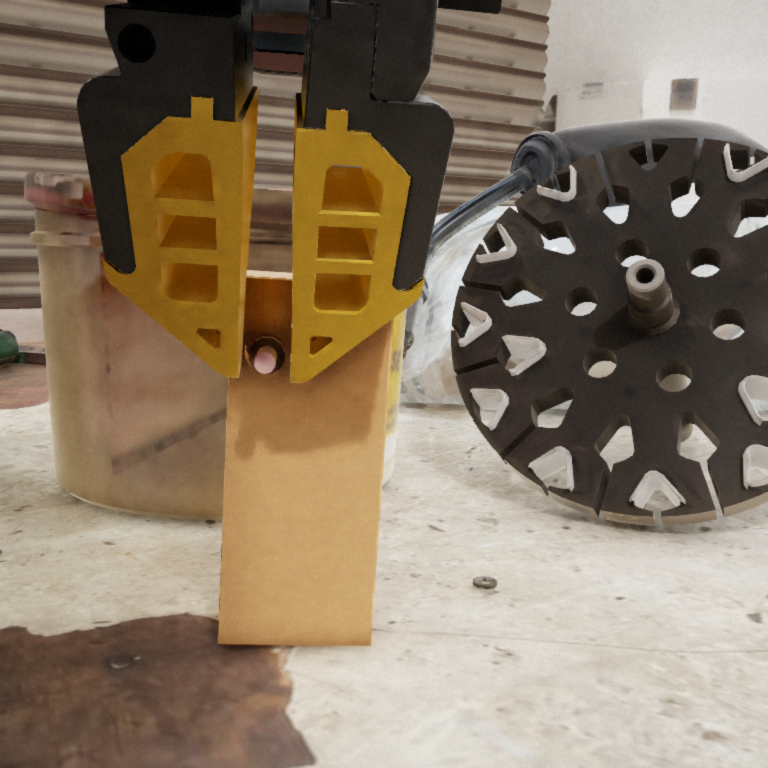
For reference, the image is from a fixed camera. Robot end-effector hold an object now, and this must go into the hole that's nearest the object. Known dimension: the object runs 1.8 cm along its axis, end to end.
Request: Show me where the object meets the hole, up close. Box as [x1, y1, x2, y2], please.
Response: [210, 300, 310, 400]
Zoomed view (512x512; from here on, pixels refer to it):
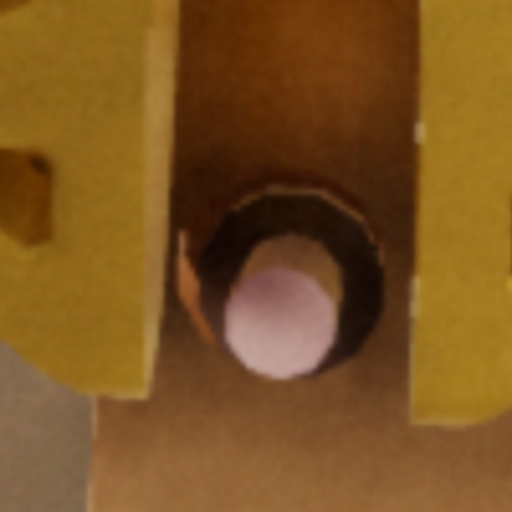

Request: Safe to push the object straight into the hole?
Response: Not yet. Swing the object's back end 2.5° toward the bottom of the picture, pivoting on its leading end. Move the object 0.0005 m left. Then guide it straight in.

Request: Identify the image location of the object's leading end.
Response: (292, 278)

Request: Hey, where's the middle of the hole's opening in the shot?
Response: (280, 268)

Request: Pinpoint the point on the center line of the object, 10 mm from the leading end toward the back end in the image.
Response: (288, 302)

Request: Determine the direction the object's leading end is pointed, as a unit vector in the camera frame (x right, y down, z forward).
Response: [-0.11, -0.13, 0.98]

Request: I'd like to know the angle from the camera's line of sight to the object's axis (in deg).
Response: 5.8

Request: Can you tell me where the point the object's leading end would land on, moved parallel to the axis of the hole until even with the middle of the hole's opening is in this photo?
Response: (292, 270)
